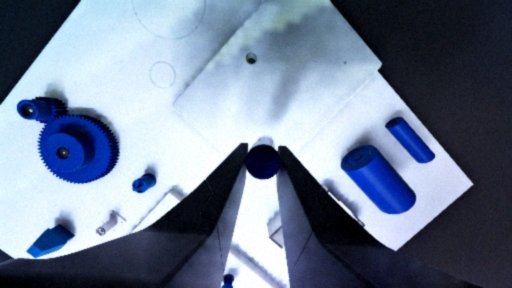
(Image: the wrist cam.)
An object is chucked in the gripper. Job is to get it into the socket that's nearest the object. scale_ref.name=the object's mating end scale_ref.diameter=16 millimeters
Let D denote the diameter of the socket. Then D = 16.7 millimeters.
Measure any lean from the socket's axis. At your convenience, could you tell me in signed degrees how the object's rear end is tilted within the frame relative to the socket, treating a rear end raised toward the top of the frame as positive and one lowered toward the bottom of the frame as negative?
+5.8°

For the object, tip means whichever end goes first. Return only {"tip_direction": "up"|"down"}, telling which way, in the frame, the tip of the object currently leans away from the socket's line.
{"tip_direction": "down"}

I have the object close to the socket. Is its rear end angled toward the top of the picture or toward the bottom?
Top

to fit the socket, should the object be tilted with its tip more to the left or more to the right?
left

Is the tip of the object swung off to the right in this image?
Yes.

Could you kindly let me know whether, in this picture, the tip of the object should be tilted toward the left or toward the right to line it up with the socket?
The tip should be tilted toward the left.

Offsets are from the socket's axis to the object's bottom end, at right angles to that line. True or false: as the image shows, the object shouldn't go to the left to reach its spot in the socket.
True
